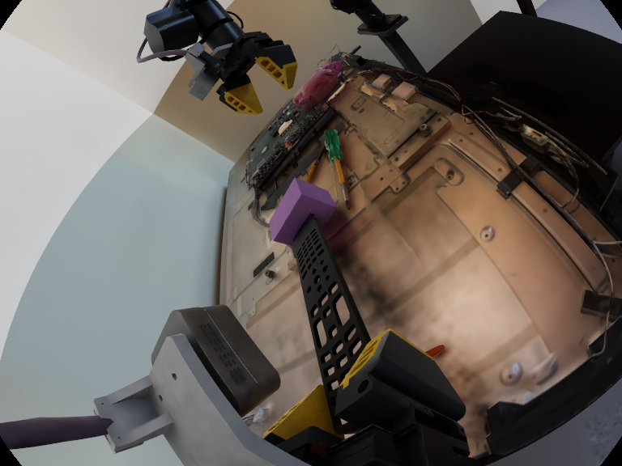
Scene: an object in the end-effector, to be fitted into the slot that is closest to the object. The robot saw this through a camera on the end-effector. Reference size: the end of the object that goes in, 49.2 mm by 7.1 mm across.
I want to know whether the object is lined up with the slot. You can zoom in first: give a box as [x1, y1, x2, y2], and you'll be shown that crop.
[180, 180, 380, 380]
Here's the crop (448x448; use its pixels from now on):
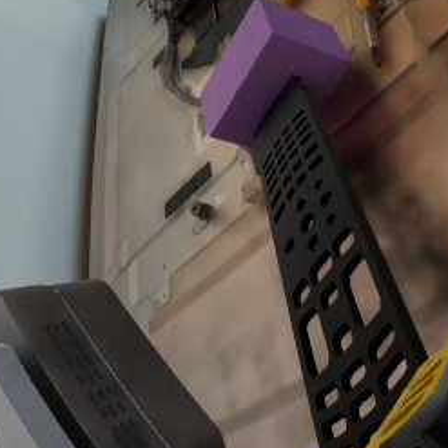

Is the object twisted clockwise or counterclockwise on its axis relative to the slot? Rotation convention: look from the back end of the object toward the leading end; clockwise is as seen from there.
Clockwise

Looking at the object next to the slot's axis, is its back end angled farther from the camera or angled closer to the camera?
Closer

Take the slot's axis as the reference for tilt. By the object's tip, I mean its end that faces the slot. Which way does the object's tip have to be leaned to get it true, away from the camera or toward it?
Toward

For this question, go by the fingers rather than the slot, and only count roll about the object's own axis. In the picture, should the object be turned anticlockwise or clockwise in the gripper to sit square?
clockwise

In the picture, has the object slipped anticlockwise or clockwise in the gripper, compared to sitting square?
anticlockwise

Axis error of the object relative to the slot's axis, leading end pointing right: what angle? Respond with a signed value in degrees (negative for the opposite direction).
0.9

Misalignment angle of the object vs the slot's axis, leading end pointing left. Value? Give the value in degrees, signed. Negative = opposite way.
-0.9
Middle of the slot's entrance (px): (276, 107)
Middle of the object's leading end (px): (277, 111)
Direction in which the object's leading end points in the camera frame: [-0.16, -0.44, 0.88]
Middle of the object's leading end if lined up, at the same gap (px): (277, 109)
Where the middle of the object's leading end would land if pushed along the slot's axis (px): (276, 109)
